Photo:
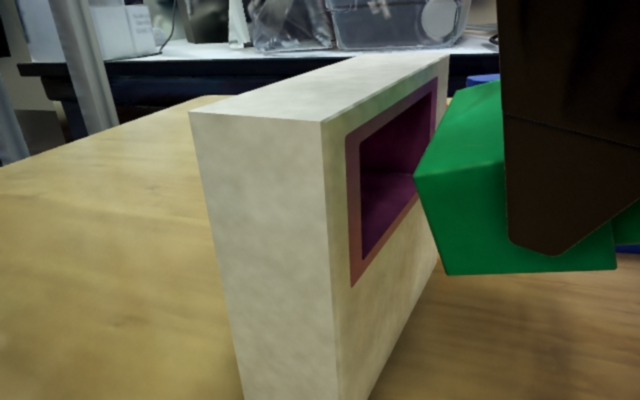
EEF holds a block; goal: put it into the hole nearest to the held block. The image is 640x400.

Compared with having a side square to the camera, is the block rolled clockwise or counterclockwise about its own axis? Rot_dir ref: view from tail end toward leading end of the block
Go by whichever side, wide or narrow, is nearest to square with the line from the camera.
Counterclockwise
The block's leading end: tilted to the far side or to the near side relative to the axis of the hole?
Far side
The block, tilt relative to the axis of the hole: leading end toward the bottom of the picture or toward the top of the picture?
Down
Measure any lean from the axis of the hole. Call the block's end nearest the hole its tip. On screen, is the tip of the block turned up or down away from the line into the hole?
down
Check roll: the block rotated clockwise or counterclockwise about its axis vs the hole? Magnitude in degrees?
Counterclockwise, 8°
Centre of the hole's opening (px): [401, 164]
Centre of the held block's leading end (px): [452, 171]
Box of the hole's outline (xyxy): [359, 90, 431, 261]
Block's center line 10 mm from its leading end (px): [485, 165]
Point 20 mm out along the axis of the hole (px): [465, 172]
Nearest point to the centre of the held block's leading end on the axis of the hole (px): [452, 170]
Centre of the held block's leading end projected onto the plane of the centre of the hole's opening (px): [401, 165]
